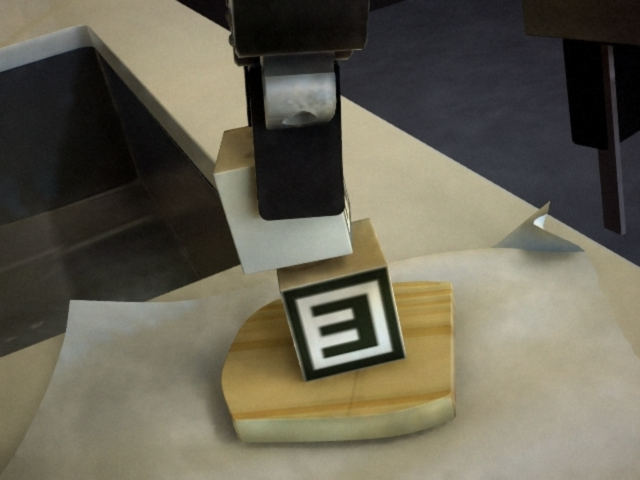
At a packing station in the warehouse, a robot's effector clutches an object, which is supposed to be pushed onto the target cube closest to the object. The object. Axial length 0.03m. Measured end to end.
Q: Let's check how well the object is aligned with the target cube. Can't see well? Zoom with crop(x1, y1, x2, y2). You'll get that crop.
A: crop(170, 110, 470, 410)
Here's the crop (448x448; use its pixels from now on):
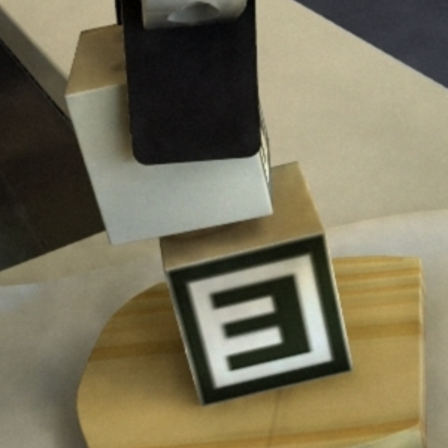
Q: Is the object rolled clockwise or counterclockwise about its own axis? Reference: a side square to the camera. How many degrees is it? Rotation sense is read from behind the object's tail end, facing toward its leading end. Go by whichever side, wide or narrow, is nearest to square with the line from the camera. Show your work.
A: Across its leading end, its midline runs from (116,207) to (271,176)
Square to the camera, that would run from (116,212) to (270,171)
So it's rolled about 8° clockwise
=> Clockwise, 8°
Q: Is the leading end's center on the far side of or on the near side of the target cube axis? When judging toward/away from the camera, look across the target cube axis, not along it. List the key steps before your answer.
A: Leading end at (193,192), target cube at (234,211)
Gap along the axis ≈ 4.0 mm
Pushed straight on, it lands at (198,210)
Its miss has a component of 9.6 px to the far side
Scale that way ≈ 2.54 px/mm
Offset = 9.6 / 2.54 = 3.8 mm
=> Far side
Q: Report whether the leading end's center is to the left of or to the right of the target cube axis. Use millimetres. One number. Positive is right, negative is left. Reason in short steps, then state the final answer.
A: Leading end at (193,192), target cube at (234,211)
Gap along the axis ≈ 4.0 mm
Pushed straight on, it lands at (198,210)
Its miss has a component of 34.4 px left
Scale that way ≈ 5.38 px/mm
Offset = 34.4 / 5.38 = 6.4 mm
=> -6.4
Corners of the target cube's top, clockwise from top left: (151,194), (299,158), (326,230), (161,270)
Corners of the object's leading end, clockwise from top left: (121,171), (269,141), (274,216), (110,248)
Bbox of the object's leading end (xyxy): [110, 141, 274, 248]
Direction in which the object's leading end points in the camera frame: [0.22, 0.86, 0.46]
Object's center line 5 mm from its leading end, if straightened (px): (187,168)
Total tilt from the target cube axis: 0°
